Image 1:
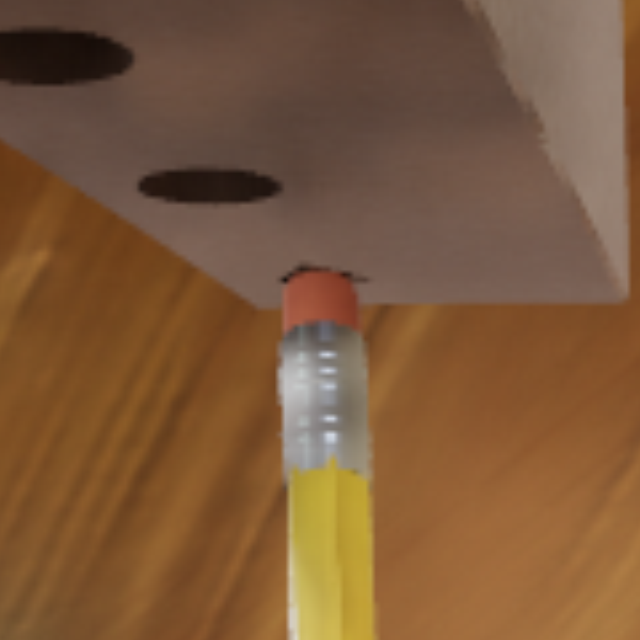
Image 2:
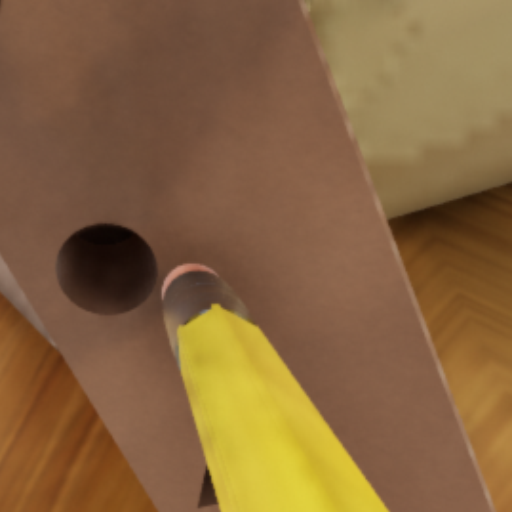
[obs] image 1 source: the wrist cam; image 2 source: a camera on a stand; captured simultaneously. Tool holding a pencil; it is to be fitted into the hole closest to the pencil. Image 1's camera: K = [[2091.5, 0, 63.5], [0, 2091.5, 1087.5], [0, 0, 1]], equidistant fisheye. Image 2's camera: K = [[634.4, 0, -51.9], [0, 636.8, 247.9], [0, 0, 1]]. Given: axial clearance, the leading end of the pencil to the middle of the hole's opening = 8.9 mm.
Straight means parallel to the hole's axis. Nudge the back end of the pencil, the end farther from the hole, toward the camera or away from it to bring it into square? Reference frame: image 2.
Away from it
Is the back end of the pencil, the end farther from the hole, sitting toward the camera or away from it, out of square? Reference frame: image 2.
Toward the camera
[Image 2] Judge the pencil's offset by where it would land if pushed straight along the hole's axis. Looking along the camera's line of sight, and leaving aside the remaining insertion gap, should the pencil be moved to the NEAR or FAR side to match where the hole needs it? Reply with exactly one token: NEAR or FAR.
FAR
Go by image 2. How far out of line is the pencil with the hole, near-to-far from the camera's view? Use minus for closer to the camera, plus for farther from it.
-1 mm
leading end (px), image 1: [319, 284]
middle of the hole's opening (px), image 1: [209, 187]
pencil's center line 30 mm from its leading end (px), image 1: [331, 609]
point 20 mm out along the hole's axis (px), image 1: [208, 409]
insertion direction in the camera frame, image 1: [0.01, -0.98, -0.19]
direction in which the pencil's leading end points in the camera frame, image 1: [0.01, -1.00, 0.09]
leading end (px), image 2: [192, 292]
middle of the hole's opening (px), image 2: [105, 271]
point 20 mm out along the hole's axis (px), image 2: [108, 367]
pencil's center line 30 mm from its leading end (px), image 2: [246, 409]
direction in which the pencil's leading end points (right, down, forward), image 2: [0.24, -0.19, 0.95]
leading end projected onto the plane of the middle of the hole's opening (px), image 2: [182, 255]
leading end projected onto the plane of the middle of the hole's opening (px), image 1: [319, 186]
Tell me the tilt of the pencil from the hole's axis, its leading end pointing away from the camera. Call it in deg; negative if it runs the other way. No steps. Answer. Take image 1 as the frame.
16
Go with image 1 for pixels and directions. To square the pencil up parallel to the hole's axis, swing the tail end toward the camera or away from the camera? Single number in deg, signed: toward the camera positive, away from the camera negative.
-16
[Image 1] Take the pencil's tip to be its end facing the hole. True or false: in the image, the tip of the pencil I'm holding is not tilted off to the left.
False
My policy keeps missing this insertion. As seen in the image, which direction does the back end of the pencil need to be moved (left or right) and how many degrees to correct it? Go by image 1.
Left, 2 degrees
